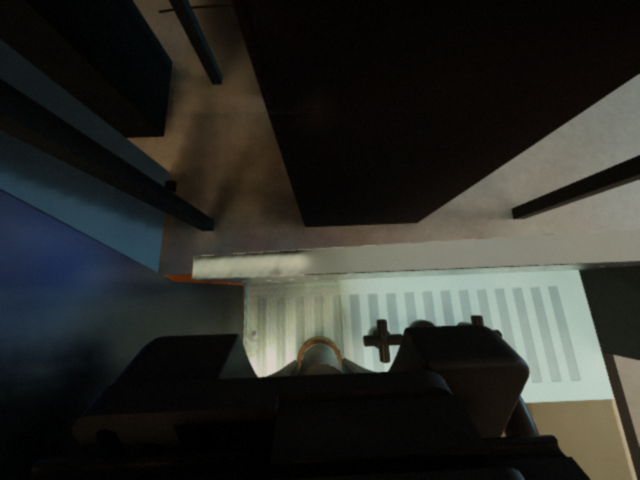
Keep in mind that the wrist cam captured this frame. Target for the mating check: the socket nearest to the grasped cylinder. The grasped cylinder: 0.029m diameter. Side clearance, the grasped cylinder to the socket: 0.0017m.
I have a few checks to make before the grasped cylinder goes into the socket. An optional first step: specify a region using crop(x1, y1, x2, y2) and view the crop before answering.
crop(260, 290, 360, 390)
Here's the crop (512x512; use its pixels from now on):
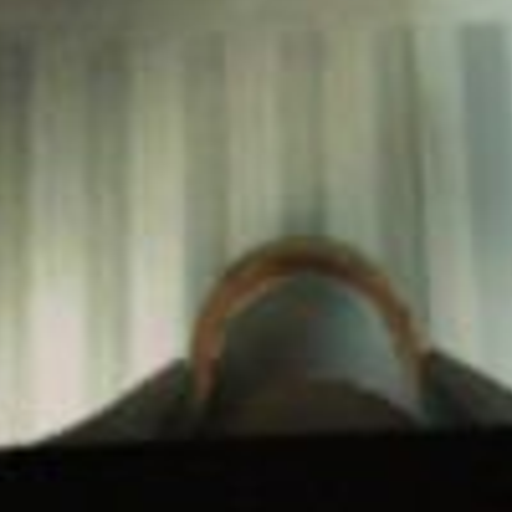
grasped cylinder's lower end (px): [305, 372]
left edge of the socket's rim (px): [208, 380]
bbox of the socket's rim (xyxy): [208, 275, 399, 484]
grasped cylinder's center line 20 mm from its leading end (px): [306, 397]
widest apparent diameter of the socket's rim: 210 px
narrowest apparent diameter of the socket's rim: 190 px
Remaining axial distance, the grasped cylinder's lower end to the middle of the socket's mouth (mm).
Hard to tell from this far: about 0 to 11 mm. A closer look would settle it.
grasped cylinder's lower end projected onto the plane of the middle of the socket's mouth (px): [304, 362]
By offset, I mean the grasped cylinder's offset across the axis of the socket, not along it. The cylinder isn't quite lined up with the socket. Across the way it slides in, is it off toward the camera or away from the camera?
toward
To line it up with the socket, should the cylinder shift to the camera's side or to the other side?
the other side
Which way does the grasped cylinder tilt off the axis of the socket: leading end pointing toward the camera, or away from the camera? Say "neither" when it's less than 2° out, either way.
away
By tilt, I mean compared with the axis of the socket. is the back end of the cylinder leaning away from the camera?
no
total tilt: 7°
